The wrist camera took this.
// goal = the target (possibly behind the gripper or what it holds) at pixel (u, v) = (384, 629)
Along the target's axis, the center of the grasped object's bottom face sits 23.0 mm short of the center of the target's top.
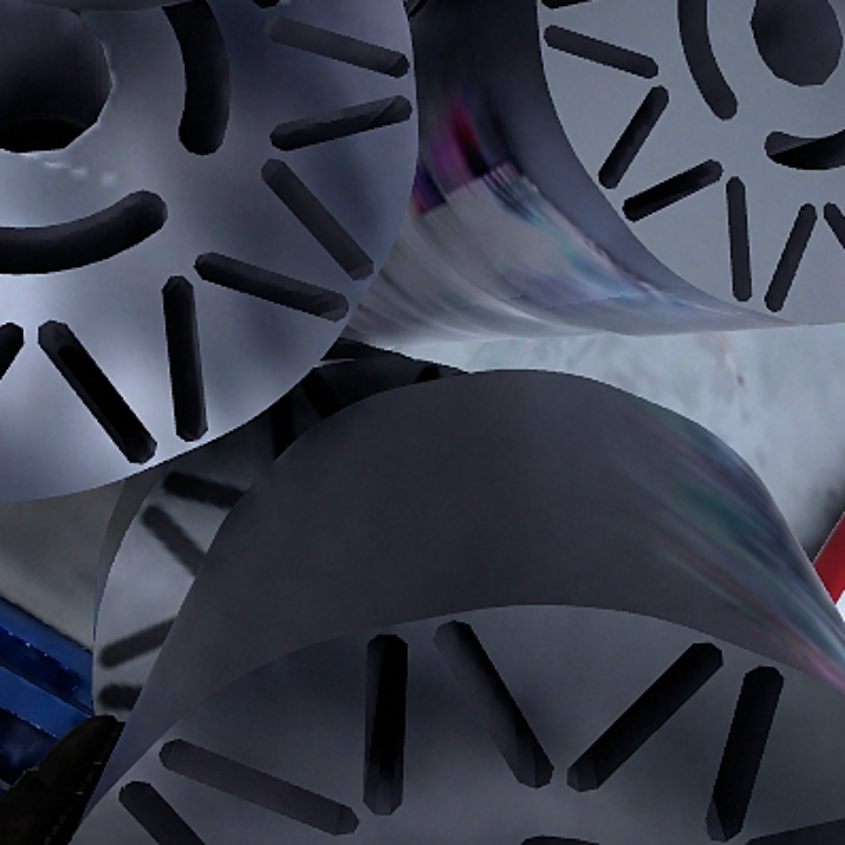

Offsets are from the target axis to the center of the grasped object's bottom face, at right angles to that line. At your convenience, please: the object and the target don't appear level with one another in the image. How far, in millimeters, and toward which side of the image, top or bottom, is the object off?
Toward the top, 1 mm
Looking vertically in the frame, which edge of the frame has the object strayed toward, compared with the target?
The top edge
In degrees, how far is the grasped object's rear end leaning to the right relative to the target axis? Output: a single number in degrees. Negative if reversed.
-19
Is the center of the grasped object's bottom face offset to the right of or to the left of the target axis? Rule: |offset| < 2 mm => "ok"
right
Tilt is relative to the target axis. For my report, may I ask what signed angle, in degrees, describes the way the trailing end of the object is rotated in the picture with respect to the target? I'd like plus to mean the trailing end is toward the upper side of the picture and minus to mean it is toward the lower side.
-23°
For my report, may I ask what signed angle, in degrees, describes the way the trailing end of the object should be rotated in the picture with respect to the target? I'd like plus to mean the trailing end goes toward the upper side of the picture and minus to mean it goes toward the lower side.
+23°
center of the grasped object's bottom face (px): (505, 661)
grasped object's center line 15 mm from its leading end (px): (510, 761)
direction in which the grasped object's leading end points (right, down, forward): [-0.01, -0.26, 0.97]
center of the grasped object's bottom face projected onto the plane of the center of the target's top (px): (442, 616)
